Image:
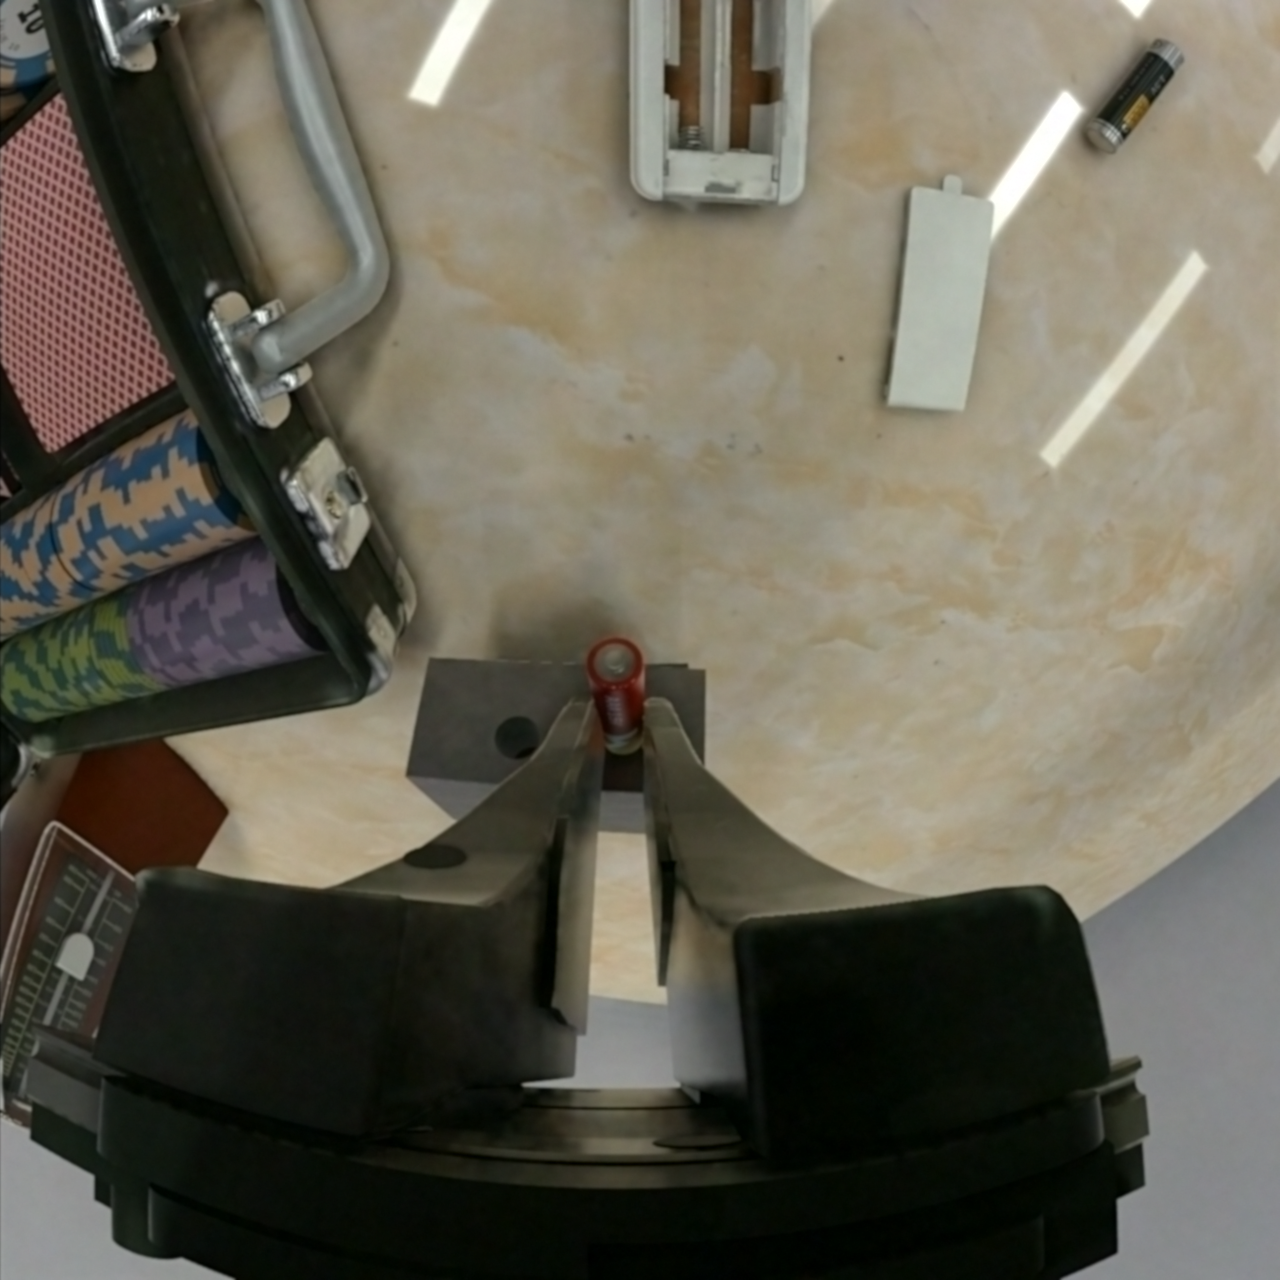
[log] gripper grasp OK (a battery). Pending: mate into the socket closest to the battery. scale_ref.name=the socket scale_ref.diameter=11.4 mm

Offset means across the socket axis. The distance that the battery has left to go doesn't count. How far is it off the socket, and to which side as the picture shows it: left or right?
10.2 mm to the left
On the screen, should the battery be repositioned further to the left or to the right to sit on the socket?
It should be repositioned further to the right.
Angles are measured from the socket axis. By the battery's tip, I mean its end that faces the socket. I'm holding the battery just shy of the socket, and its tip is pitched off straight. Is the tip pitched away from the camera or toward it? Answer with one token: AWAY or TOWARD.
AWAY
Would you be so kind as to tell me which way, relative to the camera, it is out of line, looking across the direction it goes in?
Away from the camera
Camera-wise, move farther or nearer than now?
Nearer
